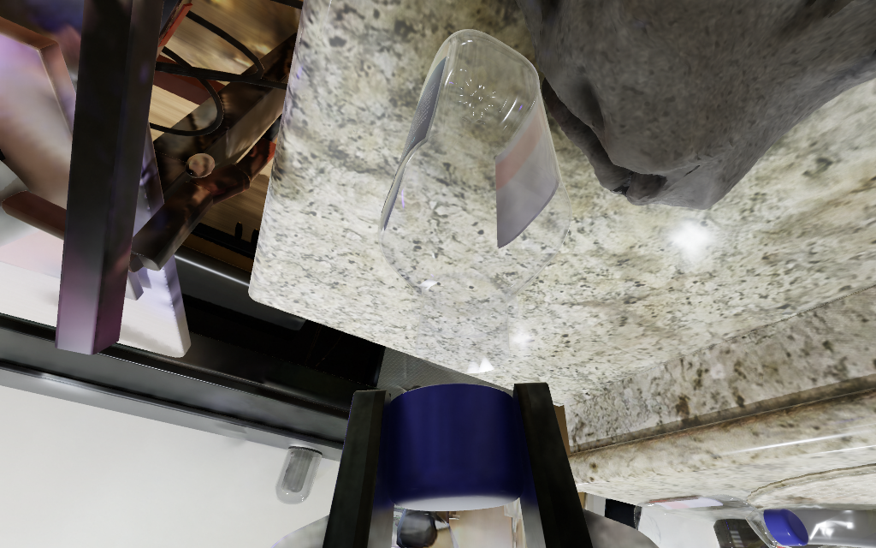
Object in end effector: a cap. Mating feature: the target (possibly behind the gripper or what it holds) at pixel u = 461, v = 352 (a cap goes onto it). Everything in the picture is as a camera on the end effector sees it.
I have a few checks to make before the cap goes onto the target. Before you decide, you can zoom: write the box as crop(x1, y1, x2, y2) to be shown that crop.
crop(340, 228, 660, 548)
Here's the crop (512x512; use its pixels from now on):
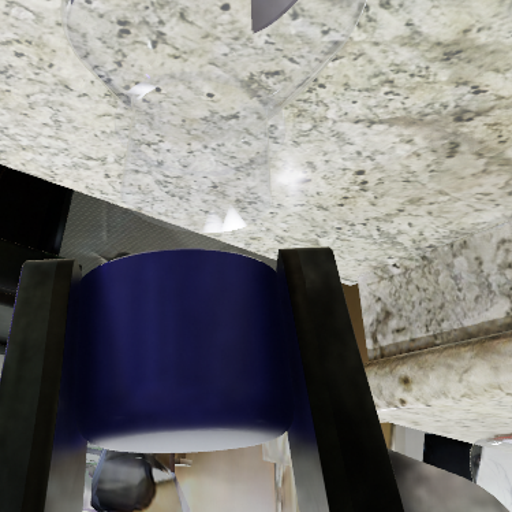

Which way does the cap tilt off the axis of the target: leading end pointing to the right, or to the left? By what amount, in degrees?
left, 7.8°

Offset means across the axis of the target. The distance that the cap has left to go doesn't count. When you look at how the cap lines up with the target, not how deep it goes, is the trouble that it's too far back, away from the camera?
Yes

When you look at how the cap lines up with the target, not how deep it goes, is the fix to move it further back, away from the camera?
No

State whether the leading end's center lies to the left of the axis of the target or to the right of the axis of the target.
left

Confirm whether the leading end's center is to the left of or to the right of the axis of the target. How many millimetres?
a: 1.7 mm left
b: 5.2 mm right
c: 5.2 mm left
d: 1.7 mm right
a
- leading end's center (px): [177, 287]
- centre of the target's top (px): [194, 199]
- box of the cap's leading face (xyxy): [77, 246, 278, 318]
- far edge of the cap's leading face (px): [176, 318]
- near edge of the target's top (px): [198, 159]
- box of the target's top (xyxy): [120, 159, 270, 232]
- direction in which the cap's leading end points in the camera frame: [-0.03, -0.76, 0.65]
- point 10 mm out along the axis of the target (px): [190, 257]
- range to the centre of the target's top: 9.4 cm
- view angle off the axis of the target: 62.1°
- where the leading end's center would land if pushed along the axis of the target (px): [184, 206]
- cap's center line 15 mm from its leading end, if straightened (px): [169, 397]
